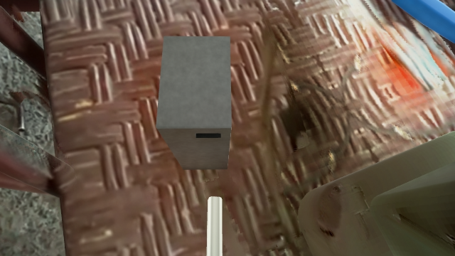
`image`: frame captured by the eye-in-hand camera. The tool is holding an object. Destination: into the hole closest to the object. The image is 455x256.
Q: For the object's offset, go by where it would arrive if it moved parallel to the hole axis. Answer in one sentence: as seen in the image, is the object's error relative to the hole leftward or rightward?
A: Its error is rightward.

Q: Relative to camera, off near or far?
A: Far

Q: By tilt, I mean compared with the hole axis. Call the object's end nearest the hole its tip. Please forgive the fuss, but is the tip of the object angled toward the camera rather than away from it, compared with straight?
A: No

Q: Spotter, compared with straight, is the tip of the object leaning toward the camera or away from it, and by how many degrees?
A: Away from the camera, 8°

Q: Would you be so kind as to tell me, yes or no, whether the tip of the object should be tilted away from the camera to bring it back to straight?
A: No
